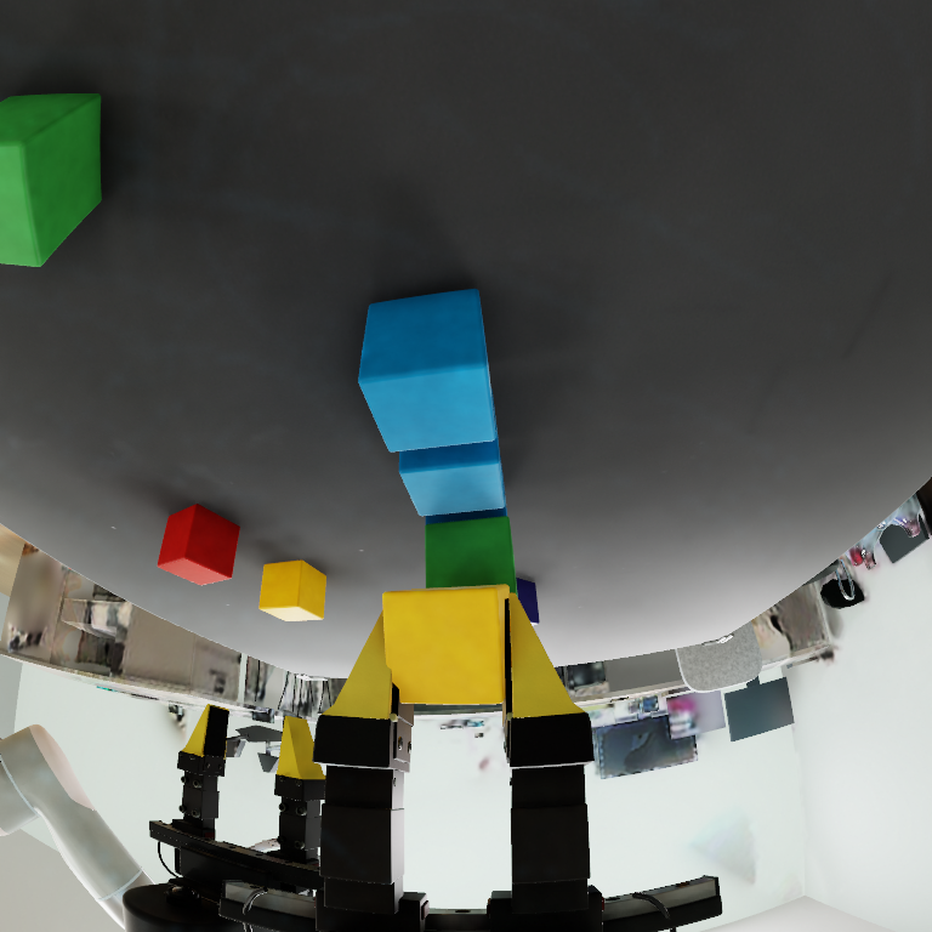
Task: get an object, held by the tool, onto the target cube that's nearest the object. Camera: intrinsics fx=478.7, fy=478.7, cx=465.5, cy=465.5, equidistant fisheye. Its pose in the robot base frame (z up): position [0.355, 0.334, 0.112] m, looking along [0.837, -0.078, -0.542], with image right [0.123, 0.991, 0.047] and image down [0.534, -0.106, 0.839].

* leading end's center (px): (450, 588)
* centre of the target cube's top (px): (455, 492)
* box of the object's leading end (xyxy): [380, 583, 509, 591]
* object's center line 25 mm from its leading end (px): (455, 675)
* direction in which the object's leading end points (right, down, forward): [-0.06, -0.97, 0.23]
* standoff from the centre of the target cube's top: 32.7 mm
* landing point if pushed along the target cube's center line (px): (447, 487)
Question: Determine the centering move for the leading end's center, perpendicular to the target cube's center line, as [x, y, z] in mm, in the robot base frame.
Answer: [3.4, 2.2, 0.0]
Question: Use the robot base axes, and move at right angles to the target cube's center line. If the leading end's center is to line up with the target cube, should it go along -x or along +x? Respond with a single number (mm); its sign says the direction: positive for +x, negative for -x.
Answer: 3.4
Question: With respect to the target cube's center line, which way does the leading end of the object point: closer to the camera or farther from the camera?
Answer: closer
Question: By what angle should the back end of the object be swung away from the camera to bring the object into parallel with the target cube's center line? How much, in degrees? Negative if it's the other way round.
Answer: -20
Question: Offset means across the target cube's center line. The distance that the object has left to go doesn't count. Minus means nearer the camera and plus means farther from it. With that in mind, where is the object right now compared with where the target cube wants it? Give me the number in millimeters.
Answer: -3.1 mm
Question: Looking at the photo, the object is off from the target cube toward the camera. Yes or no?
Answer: Yes
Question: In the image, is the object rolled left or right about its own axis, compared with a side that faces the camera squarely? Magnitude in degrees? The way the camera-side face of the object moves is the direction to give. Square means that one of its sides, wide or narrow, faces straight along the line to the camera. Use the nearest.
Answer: left, 13°
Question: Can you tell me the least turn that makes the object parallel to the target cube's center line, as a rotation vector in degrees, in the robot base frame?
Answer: [-2, -19, 0]
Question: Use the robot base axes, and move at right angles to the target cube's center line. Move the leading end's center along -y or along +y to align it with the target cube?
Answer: +y
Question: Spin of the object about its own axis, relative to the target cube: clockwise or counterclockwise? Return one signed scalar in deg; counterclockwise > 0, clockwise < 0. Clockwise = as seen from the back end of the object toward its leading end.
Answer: 5
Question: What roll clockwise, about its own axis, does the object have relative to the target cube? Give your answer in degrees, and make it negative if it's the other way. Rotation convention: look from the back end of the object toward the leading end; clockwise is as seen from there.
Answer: -5
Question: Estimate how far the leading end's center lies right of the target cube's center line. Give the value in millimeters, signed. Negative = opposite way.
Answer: -2.6
